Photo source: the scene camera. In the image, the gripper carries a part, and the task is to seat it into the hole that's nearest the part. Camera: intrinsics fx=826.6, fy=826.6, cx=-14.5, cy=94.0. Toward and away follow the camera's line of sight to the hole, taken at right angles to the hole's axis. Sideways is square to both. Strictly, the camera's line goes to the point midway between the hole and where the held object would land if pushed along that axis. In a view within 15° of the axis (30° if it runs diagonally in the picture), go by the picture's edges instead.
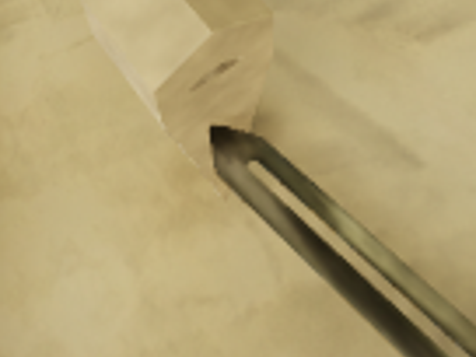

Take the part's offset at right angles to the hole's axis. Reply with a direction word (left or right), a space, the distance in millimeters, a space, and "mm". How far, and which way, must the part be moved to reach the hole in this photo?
right 6.3 mm
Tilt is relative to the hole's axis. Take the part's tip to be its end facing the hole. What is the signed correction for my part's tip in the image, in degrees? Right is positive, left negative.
7°
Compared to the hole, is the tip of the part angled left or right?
Left.
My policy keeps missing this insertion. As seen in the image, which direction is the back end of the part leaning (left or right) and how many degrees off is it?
Right, 7 degrees
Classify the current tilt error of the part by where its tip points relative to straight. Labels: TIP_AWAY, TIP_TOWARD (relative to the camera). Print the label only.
TIP_AWAY
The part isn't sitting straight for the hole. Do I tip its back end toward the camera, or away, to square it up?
Away
